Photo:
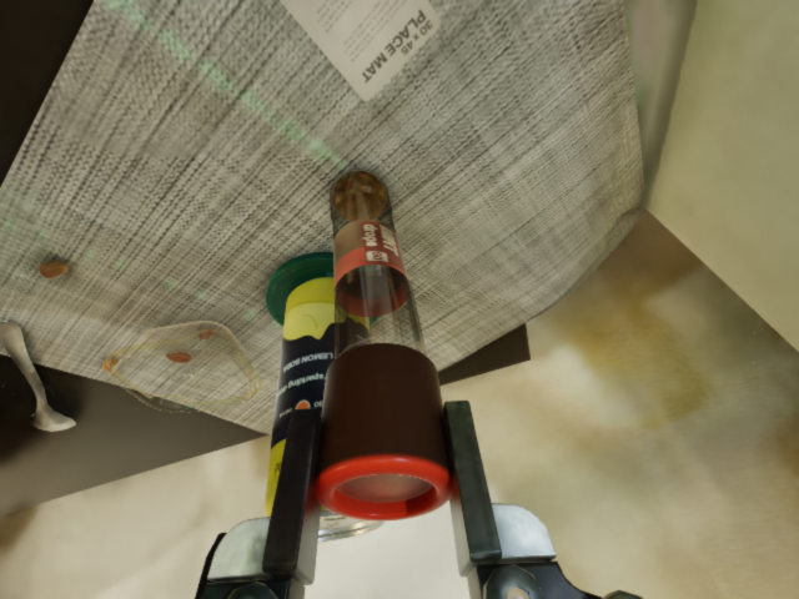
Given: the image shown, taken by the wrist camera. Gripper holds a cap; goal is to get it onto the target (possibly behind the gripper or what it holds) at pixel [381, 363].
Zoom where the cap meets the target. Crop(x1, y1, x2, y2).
crop(240, 310, 490, 560)
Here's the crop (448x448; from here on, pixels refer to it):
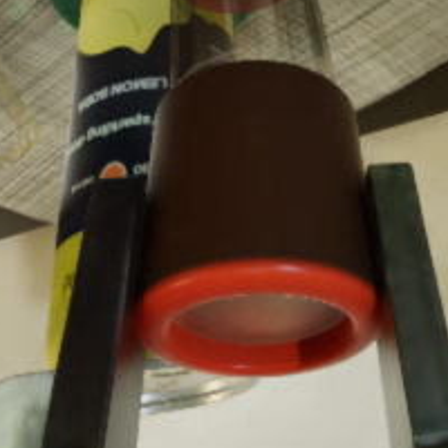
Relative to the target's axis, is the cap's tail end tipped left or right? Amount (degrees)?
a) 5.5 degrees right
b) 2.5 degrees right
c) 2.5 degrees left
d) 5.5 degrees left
d
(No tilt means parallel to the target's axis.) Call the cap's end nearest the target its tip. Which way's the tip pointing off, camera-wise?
Away from the camera.
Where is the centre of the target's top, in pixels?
(253, 96)
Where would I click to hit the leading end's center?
(256, 126)
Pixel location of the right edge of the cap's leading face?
(357, 121)
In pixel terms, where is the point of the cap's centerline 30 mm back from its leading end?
(255, 284)
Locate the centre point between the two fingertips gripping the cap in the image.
(253, 192)
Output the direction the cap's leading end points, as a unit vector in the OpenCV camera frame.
[-0.03, -0.65, 0.76]
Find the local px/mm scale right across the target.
5.0
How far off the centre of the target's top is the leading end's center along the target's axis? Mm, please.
7.1 mm
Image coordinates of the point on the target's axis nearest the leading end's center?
(257, 127)
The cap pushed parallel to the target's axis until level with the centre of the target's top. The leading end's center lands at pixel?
(252, 95)
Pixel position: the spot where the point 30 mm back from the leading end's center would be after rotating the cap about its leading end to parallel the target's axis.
(275, 291)
